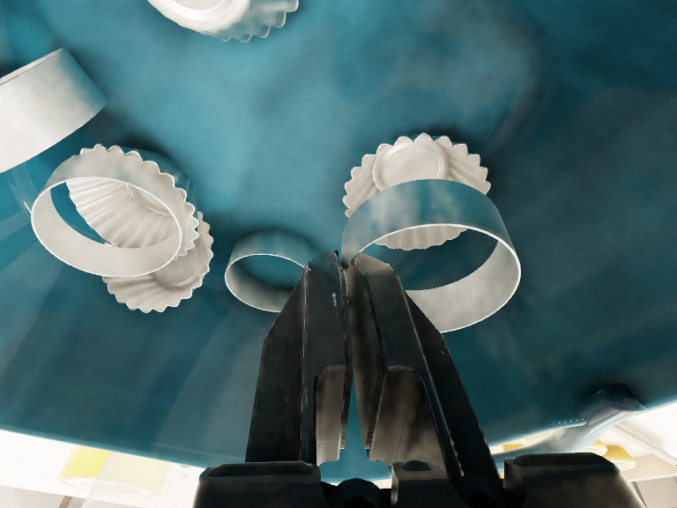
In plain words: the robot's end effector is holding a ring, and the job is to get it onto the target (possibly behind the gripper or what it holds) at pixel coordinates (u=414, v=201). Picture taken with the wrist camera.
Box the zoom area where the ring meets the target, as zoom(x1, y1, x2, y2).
zoom(260, 0, 650, 390)
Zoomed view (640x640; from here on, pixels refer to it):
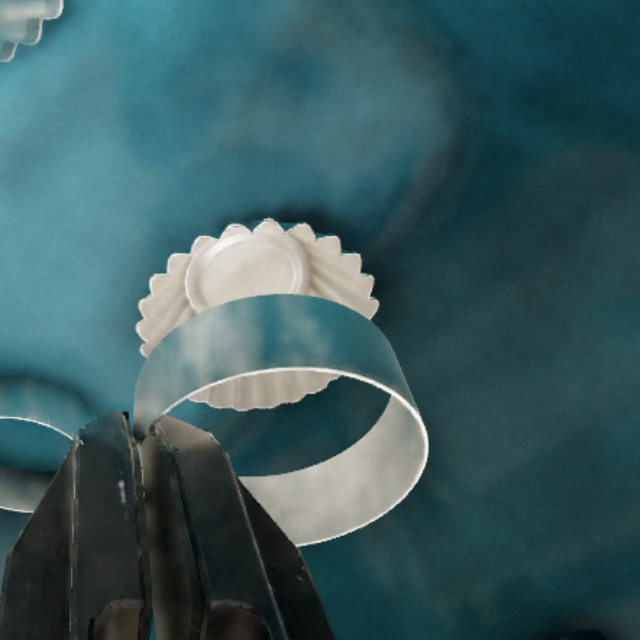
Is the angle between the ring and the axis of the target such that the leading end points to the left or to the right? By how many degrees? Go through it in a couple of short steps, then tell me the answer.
Leading end at (262, 400)
10 mm back along its center line: (268, 441)
If it were straight, that would be at (267, 441)
The difference has a component of 1.0 px to the right
At about 5.91 px/mm, that's 1.0 / 5.91 = 0.2 mm
Its tail end leans asin(0.2 / 10) = 1° that way, so its leading end points to the left
Final answer: left, 1 degree
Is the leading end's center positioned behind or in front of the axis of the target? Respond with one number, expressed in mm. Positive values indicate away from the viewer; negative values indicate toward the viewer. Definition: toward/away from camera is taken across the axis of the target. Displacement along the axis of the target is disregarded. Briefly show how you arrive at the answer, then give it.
Leading end at (262, 400), target at (254, 330)
Gap along the axis ≈ 29.7 mm
Pushed straight on, it lands at (249, 304)
Its miss has a component of 26.5 px toward the viewer
Scale that way ≈ 3.56 px/mm
Offset = 26.5 / 3.56 = 7.4 mm
Final answer: -7.4
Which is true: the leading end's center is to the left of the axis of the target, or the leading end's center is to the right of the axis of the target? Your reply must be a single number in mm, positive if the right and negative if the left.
-0.3
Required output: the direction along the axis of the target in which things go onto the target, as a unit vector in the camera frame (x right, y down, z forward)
[0.06, -0.73, 0.68]
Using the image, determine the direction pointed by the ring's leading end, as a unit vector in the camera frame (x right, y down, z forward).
[0.04, -0.73, 0.69]
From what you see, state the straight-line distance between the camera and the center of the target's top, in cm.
13.9 cm
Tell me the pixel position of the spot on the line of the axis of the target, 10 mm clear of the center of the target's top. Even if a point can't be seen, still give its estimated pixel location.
(258, 359)
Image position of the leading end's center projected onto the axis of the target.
(267, 426)
